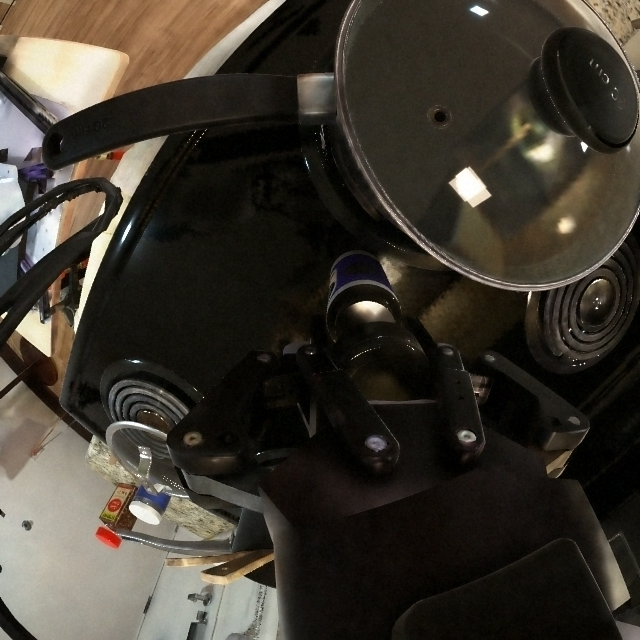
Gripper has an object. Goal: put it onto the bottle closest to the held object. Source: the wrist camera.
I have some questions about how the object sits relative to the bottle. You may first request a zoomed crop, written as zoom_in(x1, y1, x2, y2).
zoom_in(300, 270, 480, 450)
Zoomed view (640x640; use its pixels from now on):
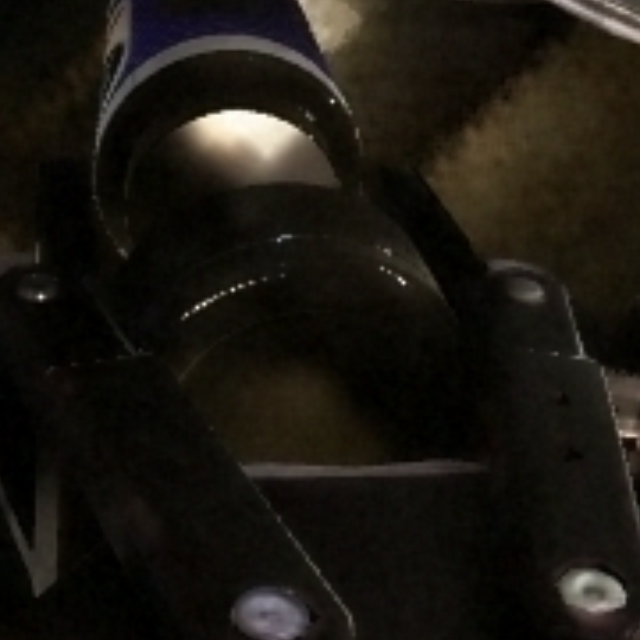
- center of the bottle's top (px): [234, 212]
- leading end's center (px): [265, 333]
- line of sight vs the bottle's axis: 27.2°
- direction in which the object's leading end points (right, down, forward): [-0.04, -0.45, 0.89]
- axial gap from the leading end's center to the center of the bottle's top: 34.0 mm
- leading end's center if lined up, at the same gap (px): [252, 333]
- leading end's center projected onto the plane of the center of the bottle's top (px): [245, 212]
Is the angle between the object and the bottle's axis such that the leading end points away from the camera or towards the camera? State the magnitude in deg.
towards, 2.7°
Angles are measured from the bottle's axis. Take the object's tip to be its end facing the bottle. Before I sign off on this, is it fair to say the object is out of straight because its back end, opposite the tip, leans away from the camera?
Yes
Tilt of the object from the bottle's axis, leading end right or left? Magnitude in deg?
left, 5.3°
